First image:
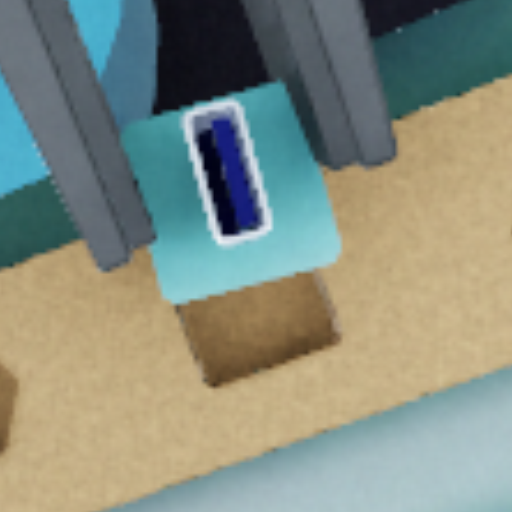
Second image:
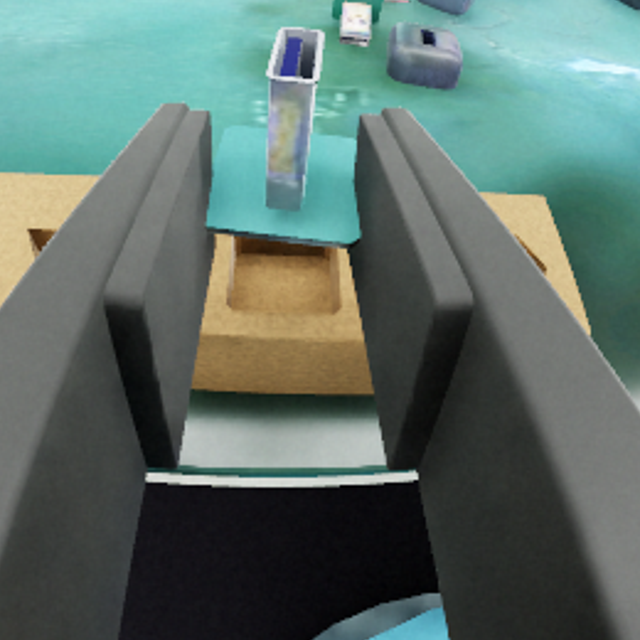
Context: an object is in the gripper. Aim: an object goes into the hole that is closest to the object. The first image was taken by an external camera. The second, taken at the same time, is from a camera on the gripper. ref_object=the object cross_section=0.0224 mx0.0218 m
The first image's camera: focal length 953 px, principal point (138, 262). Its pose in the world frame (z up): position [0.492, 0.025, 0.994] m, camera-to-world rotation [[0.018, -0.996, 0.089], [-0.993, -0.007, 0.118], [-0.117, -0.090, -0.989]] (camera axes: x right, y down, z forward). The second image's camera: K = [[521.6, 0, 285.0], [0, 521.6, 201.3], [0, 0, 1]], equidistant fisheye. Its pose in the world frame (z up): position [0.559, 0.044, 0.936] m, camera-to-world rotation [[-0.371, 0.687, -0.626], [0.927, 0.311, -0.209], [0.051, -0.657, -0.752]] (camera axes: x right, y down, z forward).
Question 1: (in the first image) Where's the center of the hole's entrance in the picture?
(248, 294)
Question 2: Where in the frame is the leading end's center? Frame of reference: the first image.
(230, 194)
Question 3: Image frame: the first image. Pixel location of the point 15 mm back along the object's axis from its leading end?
(230, 181)
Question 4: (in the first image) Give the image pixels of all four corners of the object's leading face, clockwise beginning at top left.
(120, 130), (293, 81), (342, 260), (166, 306)
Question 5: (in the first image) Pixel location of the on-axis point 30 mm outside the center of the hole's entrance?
(248, 280)
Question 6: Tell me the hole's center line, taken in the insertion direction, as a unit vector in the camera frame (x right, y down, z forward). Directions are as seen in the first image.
[0.12, 0.09, 0.99]
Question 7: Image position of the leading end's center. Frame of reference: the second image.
(284, 190)
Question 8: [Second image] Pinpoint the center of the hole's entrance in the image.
(284, 263)
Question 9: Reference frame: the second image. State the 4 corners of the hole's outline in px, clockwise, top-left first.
(233, 218), (336, 222), (341, 314), (225, 310)
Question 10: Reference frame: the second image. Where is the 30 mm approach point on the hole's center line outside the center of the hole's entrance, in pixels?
(293, 161)
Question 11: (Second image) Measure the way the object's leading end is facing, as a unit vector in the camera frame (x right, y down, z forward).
[-0.05, 0.71, 0.70]
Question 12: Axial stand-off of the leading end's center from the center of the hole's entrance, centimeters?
3.4 cm
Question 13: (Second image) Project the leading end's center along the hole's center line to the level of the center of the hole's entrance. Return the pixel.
(276, 305)
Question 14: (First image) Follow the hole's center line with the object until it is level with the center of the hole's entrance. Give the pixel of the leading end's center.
(234, 229)
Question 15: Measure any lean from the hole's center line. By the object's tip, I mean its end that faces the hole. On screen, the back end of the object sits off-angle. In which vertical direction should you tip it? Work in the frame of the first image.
Up
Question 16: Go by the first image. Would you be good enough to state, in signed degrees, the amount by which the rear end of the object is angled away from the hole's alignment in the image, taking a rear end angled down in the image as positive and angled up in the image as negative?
+3.9°
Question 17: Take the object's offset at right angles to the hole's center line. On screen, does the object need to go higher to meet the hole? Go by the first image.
No
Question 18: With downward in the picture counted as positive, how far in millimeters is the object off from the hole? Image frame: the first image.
-10 mm
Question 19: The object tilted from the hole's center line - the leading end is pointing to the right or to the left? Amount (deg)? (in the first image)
1.3 deg left
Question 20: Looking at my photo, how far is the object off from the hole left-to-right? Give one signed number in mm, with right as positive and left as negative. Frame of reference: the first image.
-2 mm
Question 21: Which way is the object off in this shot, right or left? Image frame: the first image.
It's off to the left.
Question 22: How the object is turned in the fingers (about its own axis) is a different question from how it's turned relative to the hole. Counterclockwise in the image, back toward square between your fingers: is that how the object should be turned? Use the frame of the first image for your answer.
Yes
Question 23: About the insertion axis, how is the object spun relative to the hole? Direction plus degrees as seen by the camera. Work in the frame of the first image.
CW 5.7°
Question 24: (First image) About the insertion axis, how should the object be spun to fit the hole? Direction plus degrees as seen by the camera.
CCW 5.7°
